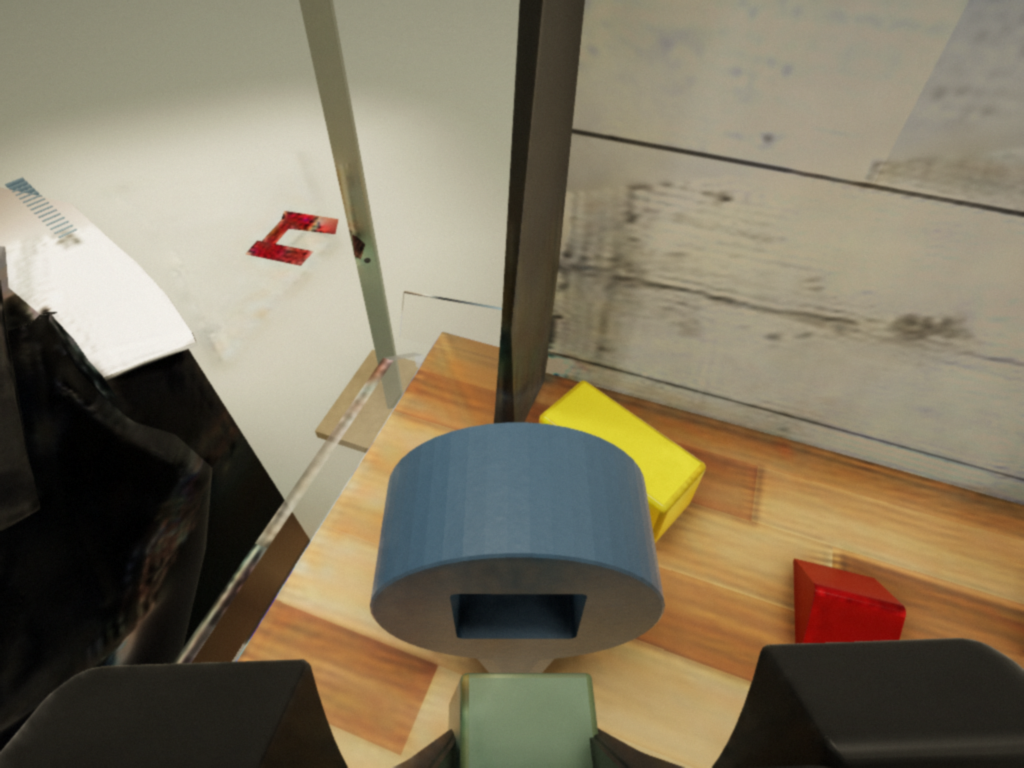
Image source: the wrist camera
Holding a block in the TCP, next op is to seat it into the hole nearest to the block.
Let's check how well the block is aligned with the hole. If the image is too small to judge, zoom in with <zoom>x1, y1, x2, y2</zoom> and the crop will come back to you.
<zoom>380, 458, 690, 768</zoom>
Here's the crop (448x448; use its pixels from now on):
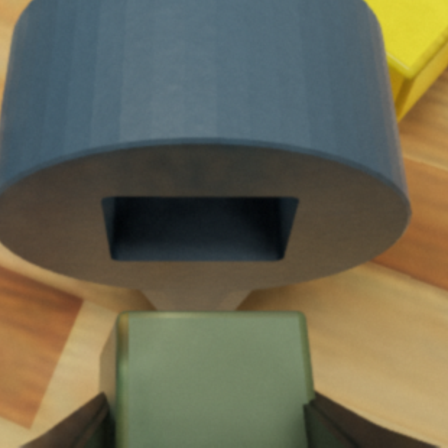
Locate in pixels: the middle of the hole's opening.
(198, 231)
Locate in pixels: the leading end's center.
(197, 331)
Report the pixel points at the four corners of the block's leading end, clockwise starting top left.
(115, 308), (307, 309), (264, 350), (99, 350)
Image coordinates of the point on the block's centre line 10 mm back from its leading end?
(199, 399)
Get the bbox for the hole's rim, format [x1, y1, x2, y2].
[98, 196, 300, 261]
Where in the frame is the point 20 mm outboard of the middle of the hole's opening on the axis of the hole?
(199, 353)
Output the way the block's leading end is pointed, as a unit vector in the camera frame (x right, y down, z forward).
[-0.04, -0.78, 0.62]
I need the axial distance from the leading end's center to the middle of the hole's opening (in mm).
17.0
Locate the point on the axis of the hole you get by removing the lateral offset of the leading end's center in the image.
(198, 333)
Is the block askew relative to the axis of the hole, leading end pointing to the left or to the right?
Left
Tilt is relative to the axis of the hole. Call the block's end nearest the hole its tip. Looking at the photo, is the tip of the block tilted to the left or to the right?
To the left.
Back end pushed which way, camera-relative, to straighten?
Toward the camera.
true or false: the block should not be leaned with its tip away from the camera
false
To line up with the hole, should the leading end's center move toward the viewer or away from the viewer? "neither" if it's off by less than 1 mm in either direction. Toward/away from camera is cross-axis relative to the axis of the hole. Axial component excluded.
Away
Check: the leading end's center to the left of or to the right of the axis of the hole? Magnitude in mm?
0.3 mm left
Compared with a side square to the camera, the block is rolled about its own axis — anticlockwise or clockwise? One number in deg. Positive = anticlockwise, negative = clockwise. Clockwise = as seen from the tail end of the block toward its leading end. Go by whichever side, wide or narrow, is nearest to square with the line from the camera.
-10.4
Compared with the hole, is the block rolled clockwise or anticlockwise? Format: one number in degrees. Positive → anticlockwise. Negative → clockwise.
-9.4
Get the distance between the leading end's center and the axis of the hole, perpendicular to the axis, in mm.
1.8
